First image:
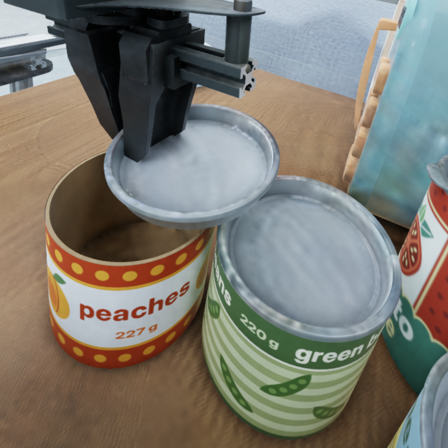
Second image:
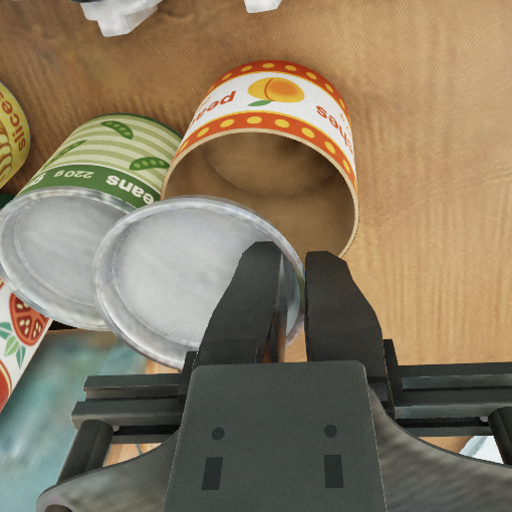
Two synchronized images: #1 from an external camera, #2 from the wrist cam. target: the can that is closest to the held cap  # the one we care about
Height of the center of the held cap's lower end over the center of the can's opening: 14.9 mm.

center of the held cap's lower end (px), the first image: [196, 165]
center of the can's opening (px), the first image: [140, 191]
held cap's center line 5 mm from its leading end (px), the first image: [196, 155]
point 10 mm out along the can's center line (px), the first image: [142, 171]
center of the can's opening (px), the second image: [258, 214]
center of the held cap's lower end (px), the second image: [204, 275]
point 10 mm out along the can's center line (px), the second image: [254, 235]
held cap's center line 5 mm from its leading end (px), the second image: [201, 286]
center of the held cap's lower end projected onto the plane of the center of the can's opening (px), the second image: [213, 242]
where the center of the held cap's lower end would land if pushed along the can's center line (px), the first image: [192, 194]

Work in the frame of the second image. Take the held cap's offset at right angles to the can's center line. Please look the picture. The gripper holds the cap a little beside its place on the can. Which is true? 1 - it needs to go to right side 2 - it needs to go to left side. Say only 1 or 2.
1

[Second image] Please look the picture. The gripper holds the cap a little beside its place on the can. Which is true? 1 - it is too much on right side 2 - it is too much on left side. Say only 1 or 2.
2

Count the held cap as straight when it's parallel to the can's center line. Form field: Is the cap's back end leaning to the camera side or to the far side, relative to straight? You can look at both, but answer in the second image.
The back end leans 6.4° to the camera side.

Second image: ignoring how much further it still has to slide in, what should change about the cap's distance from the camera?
make it closer
